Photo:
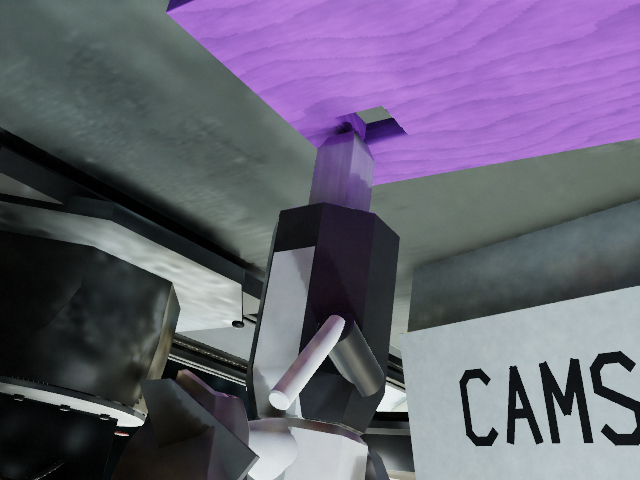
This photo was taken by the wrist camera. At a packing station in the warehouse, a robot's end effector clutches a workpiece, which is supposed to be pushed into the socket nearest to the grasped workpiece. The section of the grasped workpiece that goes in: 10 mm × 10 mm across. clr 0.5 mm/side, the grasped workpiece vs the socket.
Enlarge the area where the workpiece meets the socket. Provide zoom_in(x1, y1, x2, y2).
zoom_in(220, 60, 480, 320)
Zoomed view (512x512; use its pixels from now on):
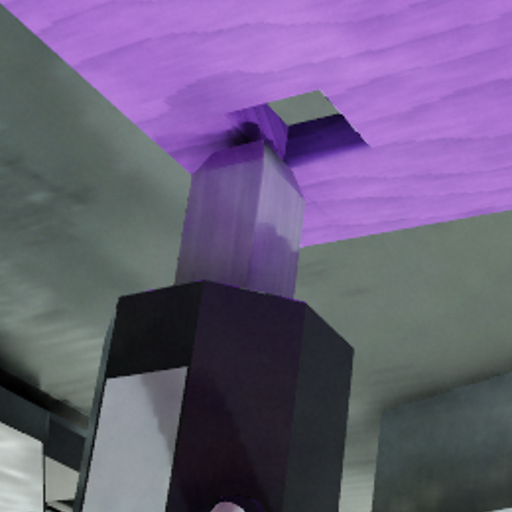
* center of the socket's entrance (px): (299, 131)
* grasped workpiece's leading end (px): (252, 160)
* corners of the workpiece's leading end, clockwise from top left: (205, 149), (264, 134), (299, 171), (241, 185)
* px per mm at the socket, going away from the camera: 4.8
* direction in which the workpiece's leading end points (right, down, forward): [0.14, -0.89, 0.43]
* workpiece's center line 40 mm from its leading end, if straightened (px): (202, 480)
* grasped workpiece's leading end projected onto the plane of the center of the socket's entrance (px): (255, 142)
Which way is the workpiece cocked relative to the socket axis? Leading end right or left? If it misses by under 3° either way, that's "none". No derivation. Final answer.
none
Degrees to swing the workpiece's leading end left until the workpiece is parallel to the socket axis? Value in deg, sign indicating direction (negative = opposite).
-1
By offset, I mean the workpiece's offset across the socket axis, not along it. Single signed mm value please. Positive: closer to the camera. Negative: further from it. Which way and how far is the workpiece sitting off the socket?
-3.7
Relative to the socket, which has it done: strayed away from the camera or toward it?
away
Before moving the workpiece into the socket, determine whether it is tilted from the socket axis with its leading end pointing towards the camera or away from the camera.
away
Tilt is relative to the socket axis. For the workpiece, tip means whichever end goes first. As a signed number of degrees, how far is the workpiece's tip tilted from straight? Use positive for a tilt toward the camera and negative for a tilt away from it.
-2°
